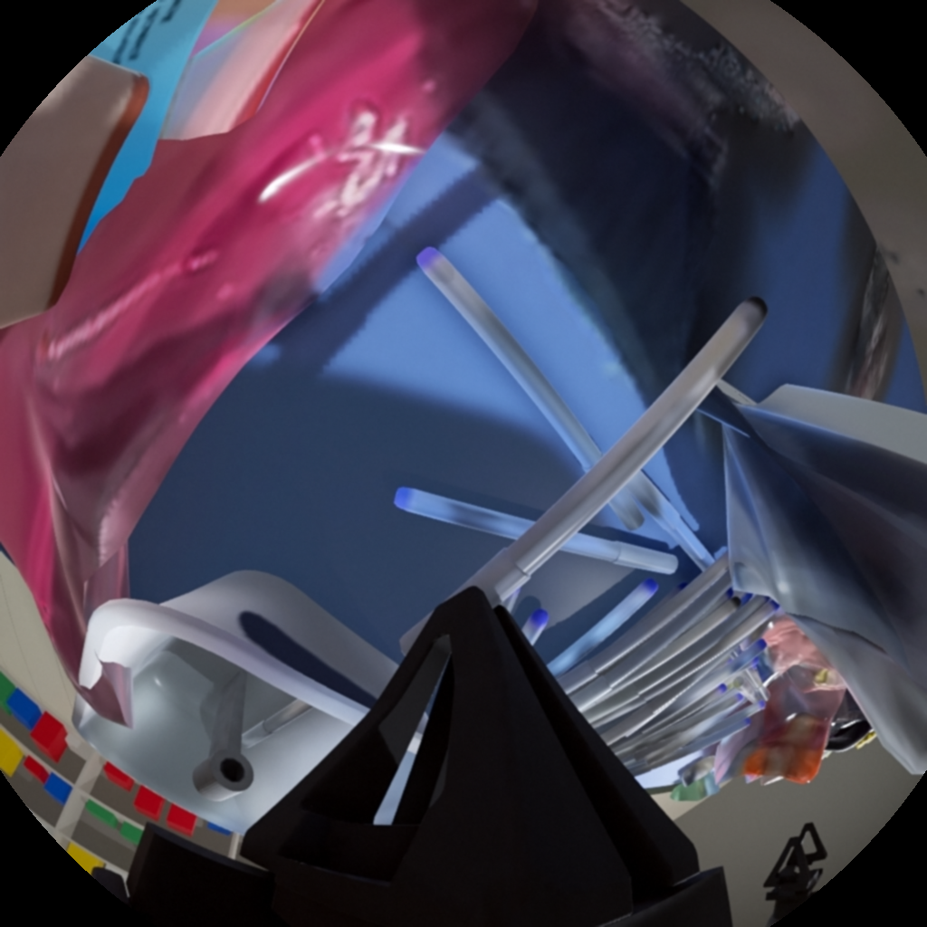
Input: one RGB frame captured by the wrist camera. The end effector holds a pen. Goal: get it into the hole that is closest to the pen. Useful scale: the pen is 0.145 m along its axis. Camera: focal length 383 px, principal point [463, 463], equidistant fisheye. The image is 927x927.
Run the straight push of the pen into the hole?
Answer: No. Move the pen 2.2 mm left and 4.5 mm down in the image. Then guide it straight in.
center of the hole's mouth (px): [232, 770]
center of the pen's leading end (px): [409, 652]
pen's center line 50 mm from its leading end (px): [540, 541]
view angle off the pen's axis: 57 deg
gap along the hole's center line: 129.1 mm
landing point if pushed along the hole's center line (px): [239, 766]
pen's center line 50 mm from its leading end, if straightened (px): [540, 543]
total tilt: 0 deg
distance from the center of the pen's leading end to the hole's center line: 5.0 mm
